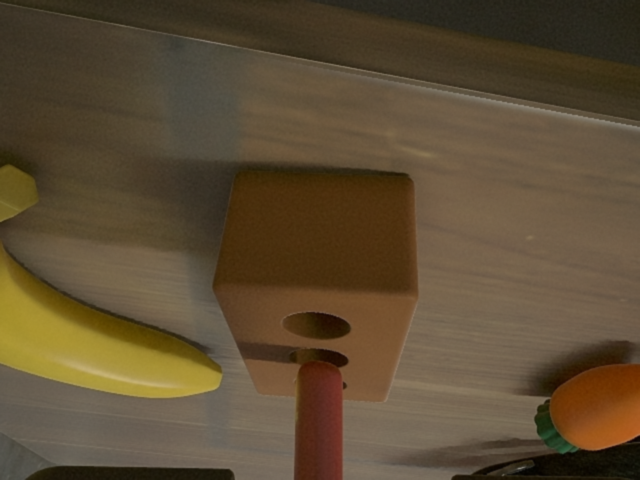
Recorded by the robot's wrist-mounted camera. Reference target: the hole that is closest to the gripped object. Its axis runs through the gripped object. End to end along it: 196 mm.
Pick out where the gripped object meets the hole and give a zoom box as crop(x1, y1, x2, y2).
crop(200, 260, 420, 480)
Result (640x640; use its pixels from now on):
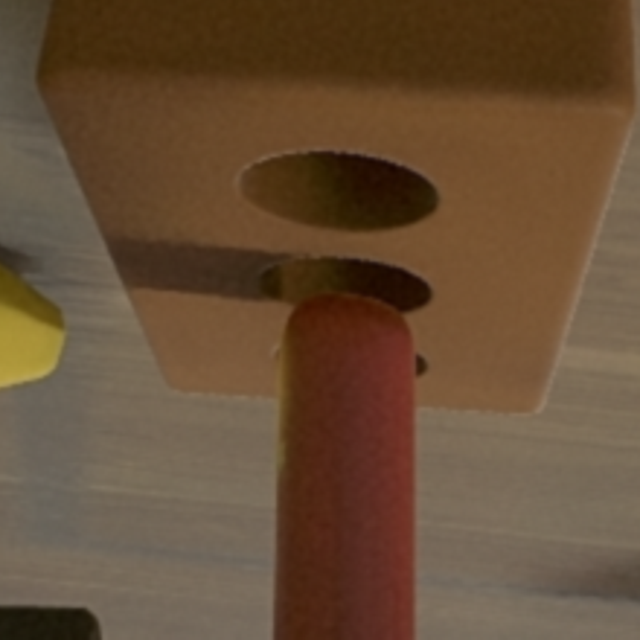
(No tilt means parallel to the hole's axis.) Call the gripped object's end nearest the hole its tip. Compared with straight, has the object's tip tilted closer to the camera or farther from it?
Farther from the camera.
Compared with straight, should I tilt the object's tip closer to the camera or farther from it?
Closer to the camera.
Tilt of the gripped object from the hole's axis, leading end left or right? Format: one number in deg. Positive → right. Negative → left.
+1
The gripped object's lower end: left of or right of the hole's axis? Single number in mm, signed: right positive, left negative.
+0.5
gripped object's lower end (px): (347, 301)
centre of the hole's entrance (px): (344, 288)
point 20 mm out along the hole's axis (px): (331, 466)
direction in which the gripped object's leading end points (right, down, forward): [0.09, -0.80, 0.59]
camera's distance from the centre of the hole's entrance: 17.9 cm
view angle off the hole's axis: 70°
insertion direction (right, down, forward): [0.07, -0.84, 0.54]
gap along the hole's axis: 2.3 mm
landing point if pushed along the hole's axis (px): (349, 282)
